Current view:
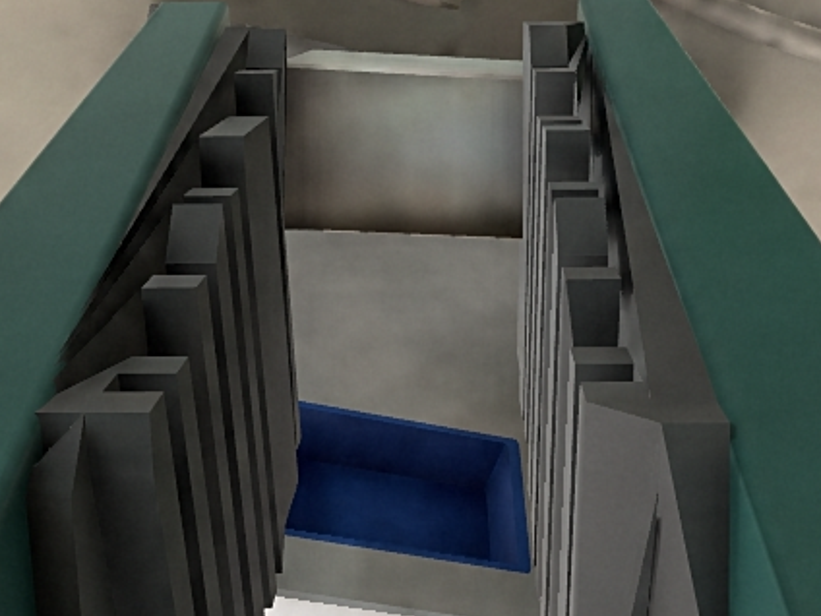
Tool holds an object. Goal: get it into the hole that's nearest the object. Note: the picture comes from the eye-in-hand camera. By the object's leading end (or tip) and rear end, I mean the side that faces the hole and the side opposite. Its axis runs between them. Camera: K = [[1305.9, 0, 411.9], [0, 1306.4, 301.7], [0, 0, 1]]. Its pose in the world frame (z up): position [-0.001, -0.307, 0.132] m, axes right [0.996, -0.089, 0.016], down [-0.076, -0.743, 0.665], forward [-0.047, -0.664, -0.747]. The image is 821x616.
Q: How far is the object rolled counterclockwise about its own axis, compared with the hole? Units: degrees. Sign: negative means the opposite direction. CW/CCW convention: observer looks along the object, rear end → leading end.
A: -12.8
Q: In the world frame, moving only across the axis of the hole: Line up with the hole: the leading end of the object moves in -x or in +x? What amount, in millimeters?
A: +x, 4.8 mm
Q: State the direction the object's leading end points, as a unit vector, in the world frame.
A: [-0.10, -0.89, 0.44]
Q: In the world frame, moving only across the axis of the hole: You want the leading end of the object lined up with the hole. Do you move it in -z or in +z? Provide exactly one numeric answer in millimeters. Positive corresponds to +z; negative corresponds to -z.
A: 0.2
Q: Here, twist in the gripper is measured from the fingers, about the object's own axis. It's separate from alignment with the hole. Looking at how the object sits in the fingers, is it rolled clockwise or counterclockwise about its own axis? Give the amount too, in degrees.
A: Clockwise, 7.6°
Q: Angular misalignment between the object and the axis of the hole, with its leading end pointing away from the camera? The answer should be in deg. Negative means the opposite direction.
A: -23.3
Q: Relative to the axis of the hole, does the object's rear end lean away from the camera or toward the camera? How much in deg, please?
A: Away, 23.3°
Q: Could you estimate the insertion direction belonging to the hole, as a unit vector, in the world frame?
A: [-0.35, -0.94, 0.00]
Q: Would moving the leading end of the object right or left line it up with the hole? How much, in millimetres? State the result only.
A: Right, 5.0 mm
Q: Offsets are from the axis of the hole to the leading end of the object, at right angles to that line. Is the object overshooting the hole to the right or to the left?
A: left
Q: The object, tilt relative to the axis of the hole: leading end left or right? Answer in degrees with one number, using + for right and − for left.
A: 18.7
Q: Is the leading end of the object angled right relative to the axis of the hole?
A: Yes
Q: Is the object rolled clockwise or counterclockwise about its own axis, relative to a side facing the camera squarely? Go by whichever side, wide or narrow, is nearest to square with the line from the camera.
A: Clockwise
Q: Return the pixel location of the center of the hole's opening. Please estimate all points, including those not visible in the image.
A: (393, 481)
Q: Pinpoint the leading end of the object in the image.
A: (416, 218)
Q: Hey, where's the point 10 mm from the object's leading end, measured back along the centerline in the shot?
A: (418, 64)
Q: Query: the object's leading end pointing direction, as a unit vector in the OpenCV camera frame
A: [-0.01, 0.96, 0.27]
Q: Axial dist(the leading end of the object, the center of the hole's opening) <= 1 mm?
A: No
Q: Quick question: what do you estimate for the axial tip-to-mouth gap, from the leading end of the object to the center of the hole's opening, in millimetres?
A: 25.6 mm
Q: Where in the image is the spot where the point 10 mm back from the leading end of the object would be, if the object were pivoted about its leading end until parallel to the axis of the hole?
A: (459, 92)
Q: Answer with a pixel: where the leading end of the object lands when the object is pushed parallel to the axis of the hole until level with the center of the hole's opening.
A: (330, 469)
